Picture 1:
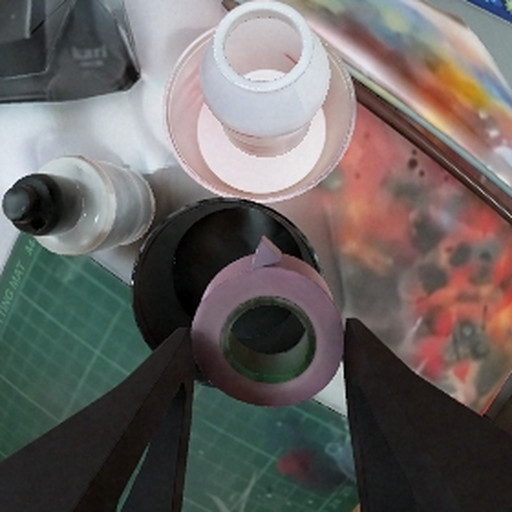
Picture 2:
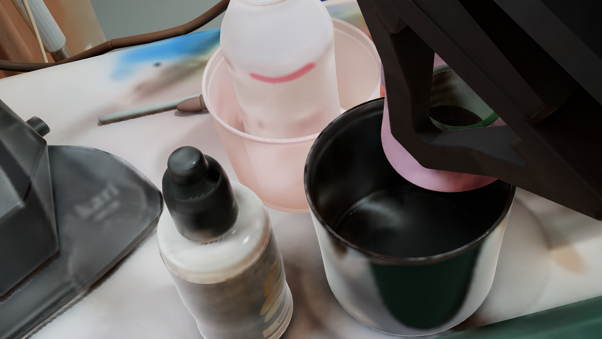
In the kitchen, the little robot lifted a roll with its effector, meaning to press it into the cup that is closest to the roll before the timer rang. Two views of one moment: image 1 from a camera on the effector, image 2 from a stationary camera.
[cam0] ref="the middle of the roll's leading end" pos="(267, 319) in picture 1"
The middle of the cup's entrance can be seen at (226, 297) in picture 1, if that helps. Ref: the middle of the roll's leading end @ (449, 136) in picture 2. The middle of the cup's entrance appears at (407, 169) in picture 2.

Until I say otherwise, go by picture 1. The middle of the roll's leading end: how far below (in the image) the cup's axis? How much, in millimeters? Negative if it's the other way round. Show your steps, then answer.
Leading end at (267, 319), cup at (226, 297)
Gap along the axis ≈ 7.5 mm
Pushed straight in, it lands at (267, 313)
Its miss has a component of 15.3 px toward the bottom of the picture
Scale that way ≈ 2.99 px/mm
Offset = 15.3 / 2.99 = 5.1 mm
Answer: 5.1
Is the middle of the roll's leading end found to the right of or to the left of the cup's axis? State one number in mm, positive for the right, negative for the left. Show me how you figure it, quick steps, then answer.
Leading end at (267, 319), cup at (226, 297)
Gap along the axis ≈ 7.5 mm
Pushed straight in, it lands at (267, 313)
Its miss has a component of 41.7 px to the right
Scale that way ≈ 3.08 px/mm
Offset = 41.7 / 3.08 = 13.5 mm
Answer: 13.5
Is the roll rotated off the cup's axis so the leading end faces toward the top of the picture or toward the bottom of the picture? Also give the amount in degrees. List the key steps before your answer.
Leading end at (267, 319)
10 mm back along its center line: (267, 330)
If it were straight, that would be at (267, 327)
The difference has a component of 2.5 px toward the bottom of the picture
At about 3.33 px/mm, that's 2.5 / 3.33 = 0.8 mm
Its back end leans asin(0.8 / 10) = 5° that way, so its leading end points toward the top of the picture
Answer: up, 5 degrees
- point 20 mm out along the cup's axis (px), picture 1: (218, 312)
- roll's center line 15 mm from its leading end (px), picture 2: (454, 104)
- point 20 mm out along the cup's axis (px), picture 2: (407, 126)
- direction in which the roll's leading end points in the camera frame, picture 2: [0.07, 0.57, 0.82]
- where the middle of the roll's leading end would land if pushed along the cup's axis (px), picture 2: (448, 151)
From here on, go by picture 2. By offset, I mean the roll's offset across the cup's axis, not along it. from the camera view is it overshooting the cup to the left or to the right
to the right
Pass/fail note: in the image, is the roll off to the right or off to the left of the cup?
Off to the right
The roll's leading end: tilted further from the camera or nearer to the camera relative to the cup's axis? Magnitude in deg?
further, 3 degrees
